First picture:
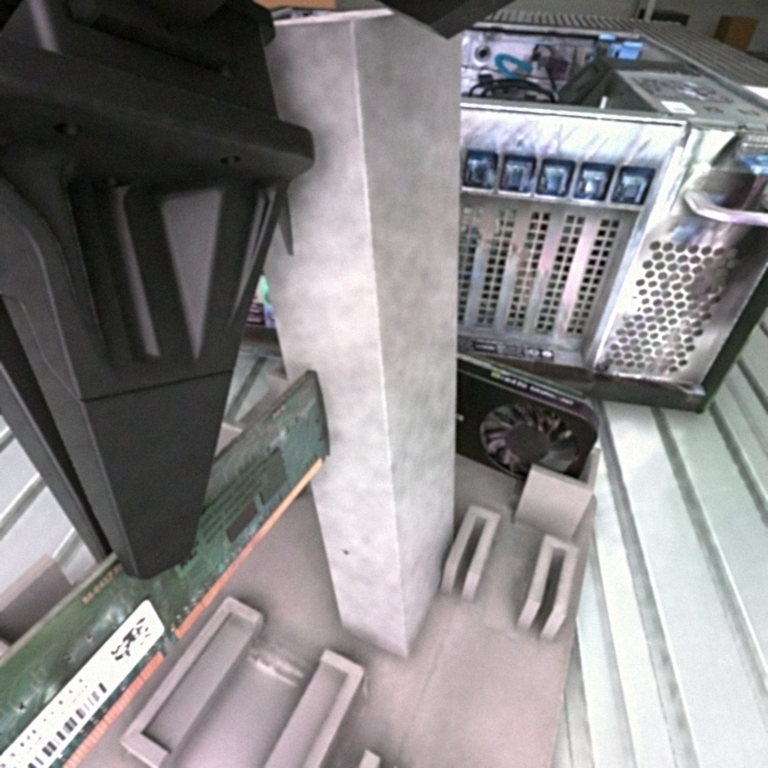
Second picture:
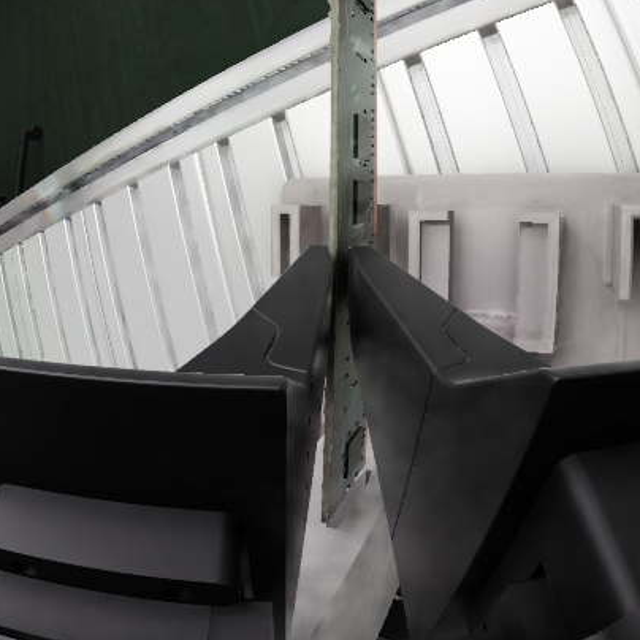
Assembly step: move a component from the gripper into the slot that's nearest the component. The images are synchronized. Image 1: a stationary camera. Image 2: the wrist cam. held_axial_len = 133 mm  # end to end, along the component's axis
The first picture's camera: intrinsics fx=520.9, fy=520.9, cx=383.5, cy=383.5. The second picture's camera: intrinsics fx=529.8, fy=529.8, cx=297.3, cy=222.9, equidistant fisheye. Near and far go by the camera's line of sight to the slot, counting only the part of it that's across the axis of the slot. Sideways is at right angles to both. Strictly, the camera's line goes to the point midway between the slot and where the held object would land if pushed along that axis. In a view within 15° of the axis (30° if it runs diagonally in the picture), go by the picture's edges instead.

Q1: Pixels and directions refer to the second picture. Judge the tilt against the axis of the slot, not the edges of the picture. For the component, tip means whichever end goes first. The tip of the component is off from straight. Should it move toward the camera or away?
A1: toward

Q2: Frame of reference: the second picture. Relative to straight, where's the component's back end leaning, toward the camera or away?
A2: It's leaning toward the camera.

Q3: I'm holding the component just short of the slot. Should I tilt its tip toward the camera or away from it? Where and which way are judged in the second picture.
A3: Toward the camera.

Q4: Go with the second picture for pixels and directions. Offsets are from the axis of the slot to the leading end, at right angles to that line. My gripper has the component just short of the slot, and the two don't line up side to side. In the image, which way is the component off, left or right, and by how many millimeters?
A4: Left, 2 mm

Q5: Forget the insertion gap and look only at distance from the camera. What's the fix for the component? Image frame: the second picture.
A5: Move it away from the camera.
